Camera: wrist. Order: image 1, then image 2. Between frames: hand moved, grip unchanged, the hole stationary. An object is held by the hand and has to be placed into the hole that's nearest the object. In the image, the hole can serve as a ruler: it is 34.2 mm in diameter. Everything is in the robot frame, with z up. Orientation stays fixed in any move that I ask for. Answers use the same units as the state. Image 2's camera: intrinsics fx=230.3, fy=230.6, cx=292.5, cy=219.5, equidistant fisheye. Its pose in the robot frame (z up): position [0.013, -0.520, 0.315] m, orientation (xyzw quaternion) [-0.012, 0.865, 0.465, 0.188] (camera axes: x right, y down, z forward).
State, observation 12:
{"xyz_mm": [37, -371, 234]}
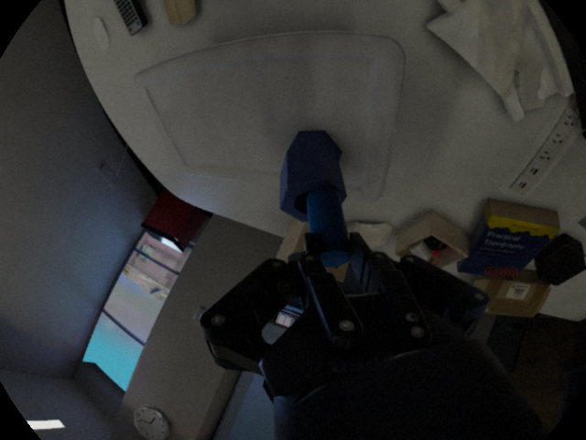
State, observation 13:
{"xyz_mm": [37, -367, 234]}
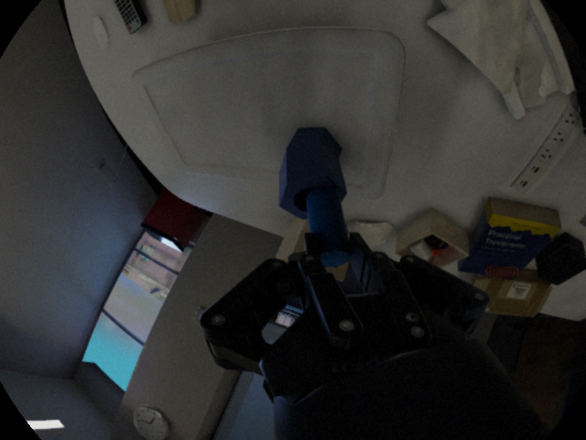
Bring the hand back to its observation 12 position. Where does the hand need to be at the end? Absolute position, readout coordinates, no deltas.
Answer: [37, -371, 234]
